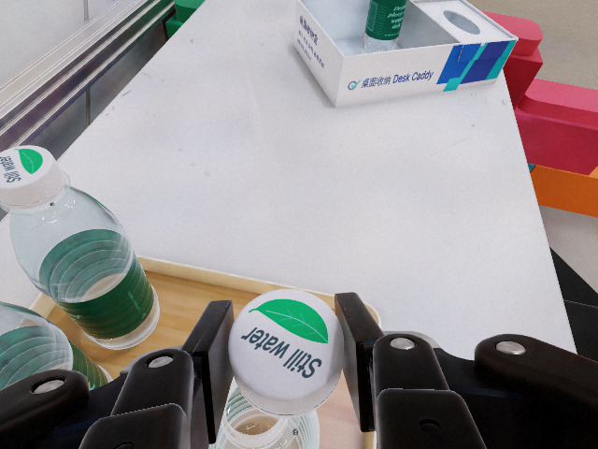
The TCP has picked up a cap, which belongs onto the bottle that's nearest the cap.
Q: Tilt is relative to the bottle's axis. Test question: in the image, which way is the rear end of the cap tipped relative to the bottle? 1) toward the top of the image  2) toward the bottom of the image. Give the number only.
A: 1
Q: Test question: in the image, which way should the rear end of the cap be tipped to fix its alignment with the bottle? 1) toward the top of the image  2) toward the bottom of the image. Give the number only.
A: 2
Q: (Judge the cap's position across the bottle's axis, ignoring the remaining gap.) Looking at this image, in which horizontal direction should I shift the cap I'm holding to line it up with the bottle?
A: To the left.
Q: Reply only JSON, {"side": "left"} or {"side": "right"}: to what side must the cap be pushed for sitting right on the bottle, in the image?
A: {"side": "left"}
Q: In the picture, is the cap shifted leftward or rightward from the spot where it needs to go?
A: It's shifted rightward.
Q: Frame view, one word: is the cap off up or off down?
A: up
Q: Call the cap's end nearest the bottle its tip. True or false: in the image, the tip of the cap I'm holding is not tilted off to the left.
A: True
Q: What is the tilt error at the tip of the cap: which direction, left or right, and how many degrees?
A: Right, 4°
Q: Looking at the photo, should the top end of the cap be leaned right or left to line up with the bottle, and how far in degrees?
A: Right, 4°
